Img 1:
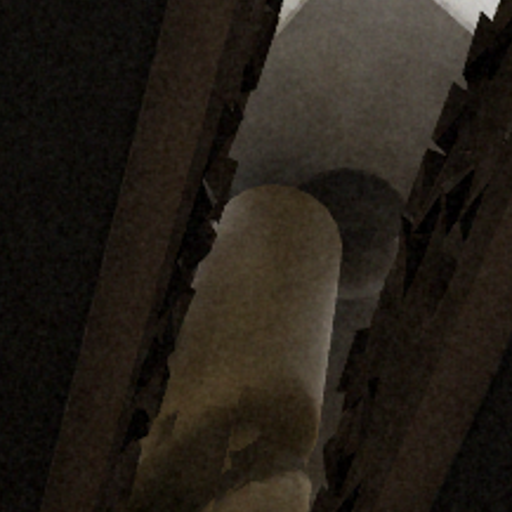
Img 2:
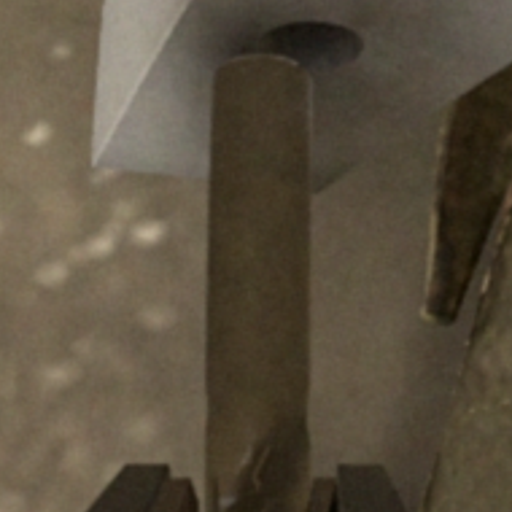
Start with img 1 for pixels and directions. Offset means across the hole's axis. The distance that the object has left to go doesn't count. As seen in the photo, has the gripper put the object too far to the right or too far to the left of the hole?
It has put it too far to the left.
